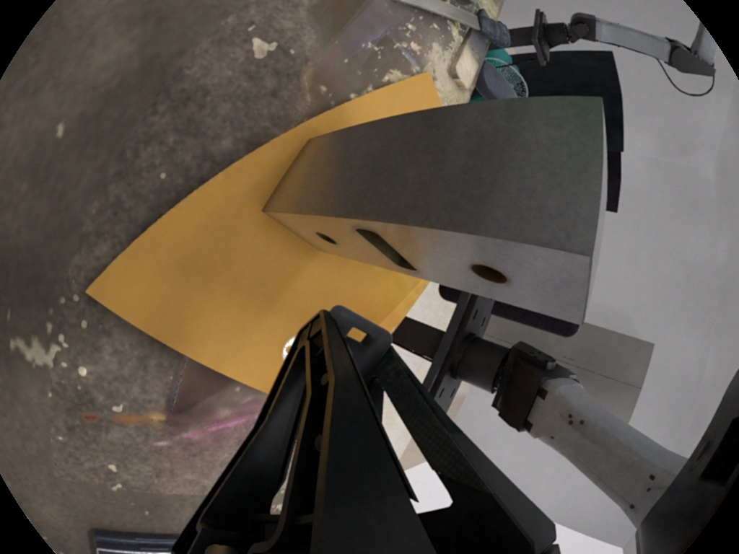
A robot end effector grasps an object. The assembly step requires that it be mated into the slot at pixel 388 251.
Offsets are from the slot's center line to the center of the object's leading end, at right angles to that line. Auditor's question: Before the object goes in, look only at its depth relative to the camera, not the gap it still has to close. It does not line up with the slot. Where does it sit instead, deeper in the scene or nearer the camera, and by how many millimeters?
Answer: Nearer the camera, 18 mm
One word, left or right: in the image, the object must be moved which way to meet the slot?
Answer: left
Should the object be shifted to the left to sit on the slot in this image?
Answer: Yes
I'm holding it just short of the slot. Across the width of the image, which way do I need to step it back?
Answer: To the left.
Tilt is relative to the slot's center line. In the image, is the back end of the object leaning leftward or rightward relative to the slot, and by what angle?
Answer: Leftward, 10°
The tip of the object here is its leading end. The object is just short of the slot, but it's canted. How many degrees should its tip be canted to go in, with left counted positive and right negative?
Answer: +10°
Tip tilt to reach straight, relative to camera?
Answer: 14° away from the camera.
